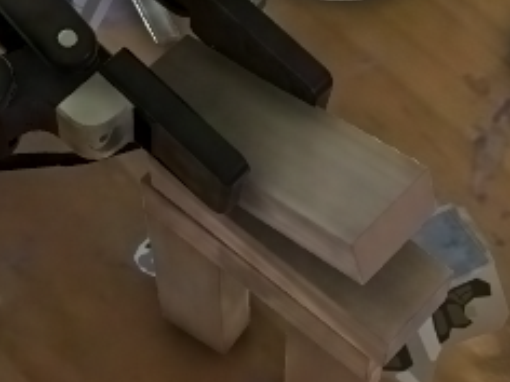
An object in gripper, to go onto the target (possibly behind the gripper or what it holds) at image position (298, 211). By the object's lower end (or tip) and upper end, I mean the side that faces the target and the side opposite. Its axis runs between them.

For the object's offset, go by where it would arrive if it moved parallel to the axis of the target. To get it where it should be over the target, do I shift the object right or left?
right
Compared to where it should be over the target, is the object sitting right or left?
left
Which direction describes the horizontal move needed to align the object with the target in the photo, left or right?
Right
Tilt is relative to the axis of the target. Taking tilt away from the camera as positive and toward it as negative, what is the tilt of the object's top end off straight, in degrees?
+7.6°
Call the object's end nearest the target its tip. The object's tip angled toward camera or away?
toward
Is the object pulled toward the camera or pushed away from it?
pushed
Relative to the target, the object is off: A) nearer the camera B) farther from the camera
B
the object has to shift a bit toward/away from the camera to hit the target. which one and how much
toward, 3 mm
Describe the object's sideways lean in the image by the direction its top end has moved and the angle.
Left, 13.8°
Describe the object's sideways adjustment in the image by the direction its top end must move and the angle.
Right, 13.8°
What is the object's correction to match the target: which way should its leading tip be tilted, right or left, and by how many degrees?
Left, 13.8 degrees
